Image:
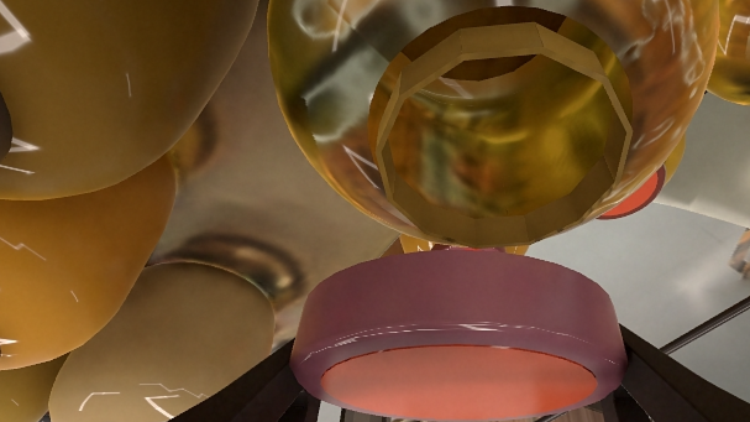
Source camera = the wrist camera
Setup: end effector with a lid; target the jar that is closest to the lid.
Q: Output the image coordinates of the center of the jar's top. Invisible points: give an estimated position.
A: (502, 168)

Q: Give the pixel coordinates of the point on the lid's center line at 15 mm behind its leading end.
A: (458, 391)

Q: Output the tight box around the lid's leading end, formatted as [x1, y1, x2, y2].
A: [303, 250, 614, 371]

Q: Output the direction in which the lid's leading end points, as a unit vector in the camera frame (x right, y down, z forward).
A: [0.00, -0.82, 0.57]

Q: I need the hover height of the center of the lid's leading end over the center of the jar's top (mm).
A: 29.5 mm

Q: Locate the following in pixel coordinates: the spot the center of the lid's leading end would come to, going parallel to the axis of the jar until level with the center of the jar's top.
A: (455, 236)

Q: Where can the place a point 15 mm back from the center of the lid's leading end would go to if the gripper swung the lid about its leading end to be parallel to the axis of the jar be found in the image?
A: (461, 388)

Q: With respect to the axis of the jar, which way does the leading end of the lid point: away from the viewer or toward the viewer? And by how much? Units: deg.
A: toward, 8°

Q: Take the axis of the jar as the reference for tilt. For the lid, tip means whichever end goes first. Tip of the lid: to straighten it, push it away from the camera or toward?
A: Away

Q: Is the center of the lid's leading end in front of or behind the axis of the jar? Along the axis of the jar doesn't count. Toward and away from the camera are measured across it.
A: behind

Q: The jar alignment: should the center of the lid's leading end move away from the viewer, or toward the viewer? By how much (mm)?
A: toward, 23.3 mm

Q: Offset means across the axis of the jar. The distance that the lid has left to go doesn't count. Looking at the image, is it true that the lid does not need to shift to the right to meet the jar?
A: No

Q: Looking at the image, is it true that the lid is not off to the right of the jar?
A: Yes
